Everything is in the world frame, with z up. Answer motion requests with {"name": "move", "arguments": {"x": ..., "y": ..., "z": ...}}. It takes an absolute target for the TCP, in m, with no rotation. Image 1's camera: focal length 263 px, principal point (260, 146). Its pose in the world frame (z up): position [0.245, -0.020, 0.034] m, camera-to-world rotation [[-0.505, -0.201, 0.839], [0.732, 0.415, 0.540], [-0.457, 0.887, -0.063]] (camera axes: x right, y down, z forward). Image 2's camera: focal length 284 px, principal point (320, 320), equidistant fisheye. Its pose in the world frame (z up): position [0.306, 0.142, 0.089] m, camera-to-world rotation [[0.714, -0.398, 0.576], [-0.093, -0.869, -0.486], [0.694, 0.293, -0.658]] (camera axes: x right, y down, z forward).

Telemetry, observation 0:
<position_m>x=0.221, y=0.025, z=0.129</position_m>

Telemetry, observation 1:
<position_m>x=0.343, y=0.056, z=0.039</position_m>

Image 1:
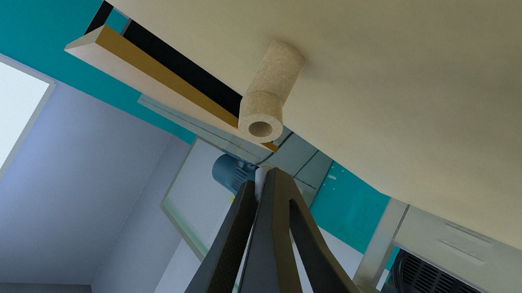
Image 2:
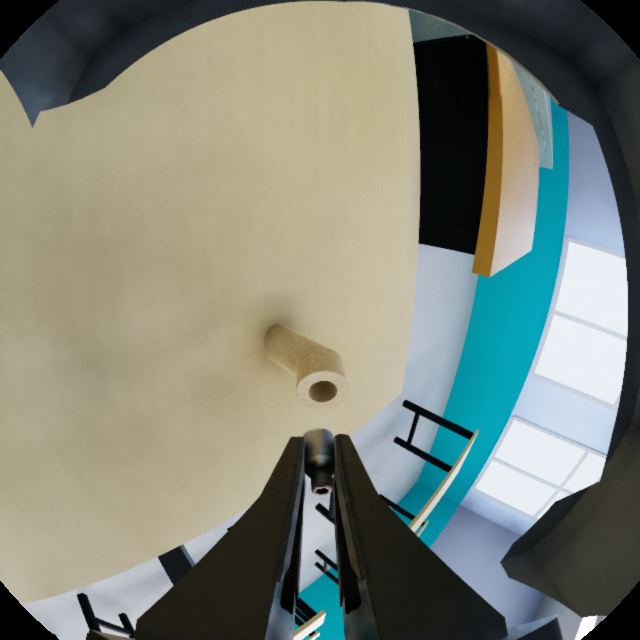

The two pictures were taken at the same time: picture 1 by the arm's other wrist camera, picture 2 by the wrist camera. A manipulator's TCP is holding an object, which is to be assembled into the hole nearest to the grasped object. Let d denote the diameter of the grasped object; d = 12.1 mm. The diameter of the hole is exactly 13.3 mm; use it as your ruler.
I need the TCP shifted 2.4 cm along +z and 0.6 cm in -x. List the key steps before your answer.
Now at x=0.343, y=0.056, z=0.039
Move by x=-0.006, y=0.000, z=0.024
x: 0.343 - 0.006 = 0.337
y: 0.056 + 0.000 = 0.056
z: 0.039 + 0.024 = 0.063
So: {"name": "move", "arguments": {"x": 0.337, "y": 0.056, "z": 0.063}}

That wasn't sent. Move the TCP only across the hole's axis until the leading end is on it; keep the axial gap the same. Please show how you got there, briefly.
Now at x=0.343, y=0.056, z=0.039
Move by x=0.003, y=-0.002, z=0.002
x: 0.343 + 0.003 = 0.346
y: 0.056 - 0.002 = 0.054
z: 0.039 + 0.002 = 0.041
So: {"name": "move", "arguments": {"x": 0.346, "y": 0.054, "z": 0.041}}
